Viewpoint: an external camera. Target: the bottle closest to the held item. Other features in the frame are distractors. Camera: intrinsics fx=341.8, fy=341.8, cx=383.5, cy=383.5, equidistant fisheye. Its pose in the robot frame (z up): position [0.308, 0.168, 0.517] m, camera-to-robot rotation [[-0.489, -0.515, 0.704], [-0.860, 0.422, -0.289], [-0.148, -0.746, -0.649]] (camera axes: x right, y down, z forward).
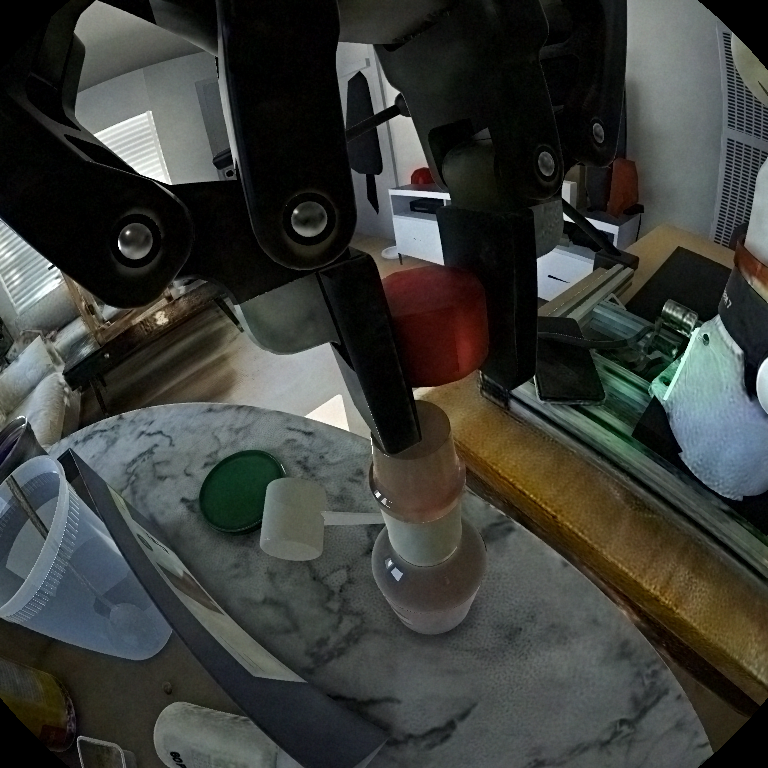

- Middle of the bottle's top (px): (409, 427)
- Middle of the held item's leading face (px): (430, 350)
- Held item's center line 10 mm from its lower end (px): (422, 308)
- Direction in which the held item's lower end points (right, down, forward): [0.23, 0.77, 0.59]
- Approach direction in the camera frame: [0.15, 0.75, 0.65]
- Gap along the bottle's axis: 15.0 mm
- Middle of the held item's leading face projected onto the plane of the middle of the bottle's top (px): (434, 401)
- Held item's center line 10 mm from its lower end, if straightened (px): (427, 308)
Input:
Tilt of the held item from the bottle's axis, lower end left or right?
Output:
Right
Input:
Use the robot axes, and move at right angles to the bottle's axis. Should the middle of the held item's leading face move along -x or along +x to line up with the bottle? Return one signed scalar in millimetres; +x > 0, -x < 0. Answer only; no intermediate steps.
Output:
-3.2
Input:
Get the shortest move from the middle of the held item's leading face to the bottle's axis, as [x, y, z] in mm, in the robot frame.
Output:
[-3.2, 9.1, 0.0]
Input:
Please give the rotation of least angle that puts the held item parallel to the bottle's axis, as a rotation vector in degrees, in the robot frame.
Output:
[2, -5, 0]
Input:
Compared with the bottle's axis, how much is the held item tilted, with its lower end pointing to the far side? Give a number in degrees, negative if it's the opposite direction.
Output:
-3
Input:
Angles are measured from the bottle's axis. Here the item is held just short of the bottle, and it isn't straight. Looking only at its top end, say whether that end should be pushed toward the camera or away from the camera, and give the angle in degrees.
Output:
Toward the camera, 3°
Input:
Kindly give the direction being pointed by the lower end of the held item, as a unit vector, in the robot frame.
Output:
[-0.09, -0.04, -0.99]
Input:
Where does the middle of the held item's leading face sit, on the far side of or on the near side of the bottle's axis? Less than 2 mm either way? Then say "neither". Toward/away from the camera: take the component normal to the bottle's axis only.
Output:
Far side
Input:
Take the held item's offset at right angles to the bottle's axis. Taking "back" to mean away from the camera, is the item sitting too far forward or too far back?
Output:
too far back
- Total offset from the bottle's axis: 9.6 mm
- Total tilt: 6°
